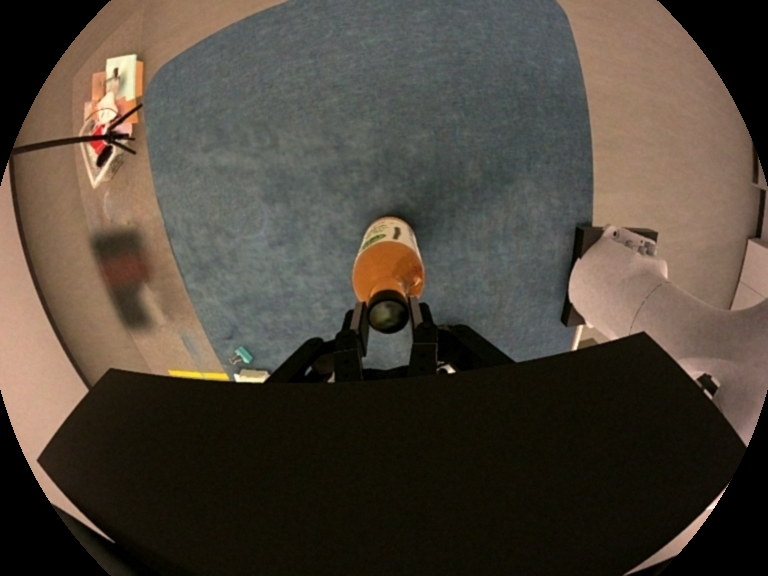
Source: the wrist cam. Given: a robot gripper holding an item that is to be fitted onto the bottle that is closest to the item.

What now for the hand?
Shift the item 2 mm toward the camera. Then guide it straight on.
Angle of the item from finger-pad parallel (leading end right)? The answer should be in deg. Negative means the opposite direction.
1
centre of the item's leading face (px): (387, 307)
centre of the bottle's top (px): (387, 303)
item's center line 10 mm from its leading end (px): (387, 314)
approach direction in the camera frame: [0.03, -0.42, 0.91]
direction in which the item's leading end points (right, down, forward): [0.03, -0.43, 0.90]
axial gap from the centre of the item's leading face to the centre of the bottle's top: 2 mm
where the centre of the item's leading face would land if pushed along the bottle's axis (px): (387, 305)
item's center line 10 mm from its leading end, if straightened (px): (387, 313)
